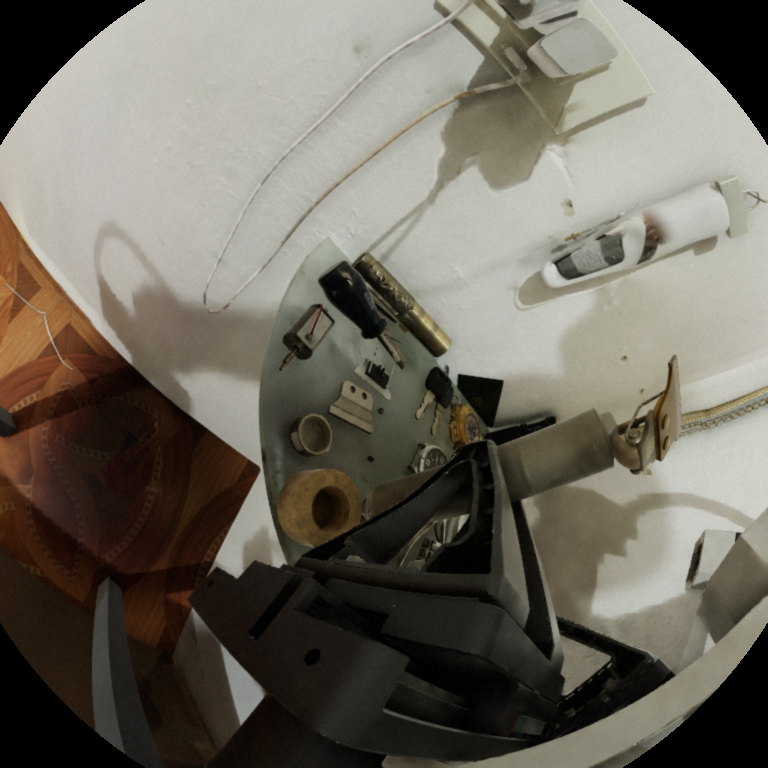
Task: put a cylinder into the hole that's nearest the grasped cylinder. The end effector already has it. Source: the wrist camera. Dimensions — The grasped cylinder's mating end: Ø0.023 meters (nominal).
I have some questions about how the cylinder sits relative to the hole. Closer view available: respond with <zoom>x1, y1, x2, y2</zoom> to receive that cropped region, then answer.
<zoom>280, 350, 560, 630</zoom>
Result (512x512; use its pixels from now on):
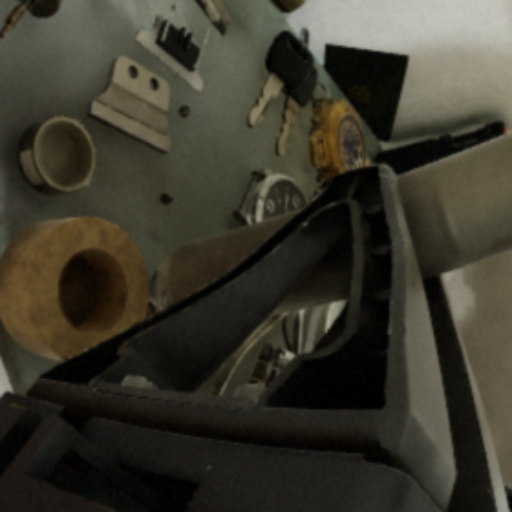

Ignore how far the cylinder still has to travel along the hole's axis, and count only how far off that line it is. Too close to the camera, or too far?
Too far.

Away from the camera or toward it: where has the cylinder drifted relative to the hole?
Away from it

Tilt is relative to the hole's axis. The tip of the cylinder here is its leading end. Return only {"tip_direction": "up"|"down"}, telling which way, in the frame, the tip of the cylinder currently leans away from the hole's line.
{"tip_direction": "down"}

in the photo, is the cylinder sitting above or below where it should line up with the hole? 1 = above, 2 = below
1

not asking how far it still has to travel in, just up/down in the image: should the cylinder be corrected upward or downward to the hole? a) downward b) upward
a

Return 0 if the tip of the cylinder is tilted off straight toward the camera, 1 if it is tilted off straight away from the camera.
0
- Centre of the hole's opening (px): [94, 291]
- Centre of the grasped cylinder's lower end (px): [179, 288]
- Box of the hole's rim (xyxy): [57, 248, 127, 334]
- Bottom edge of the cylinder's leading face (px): [184, 323]
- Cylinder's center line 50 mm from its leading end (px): [350, 245]
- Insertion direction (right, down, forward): [-0.73, 0.26, 0.63]
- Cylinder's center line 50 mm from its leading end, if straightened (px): [347, 282]
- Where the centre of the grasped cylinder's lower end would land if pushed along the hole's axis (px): [135, 287]
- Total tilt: 10.5°
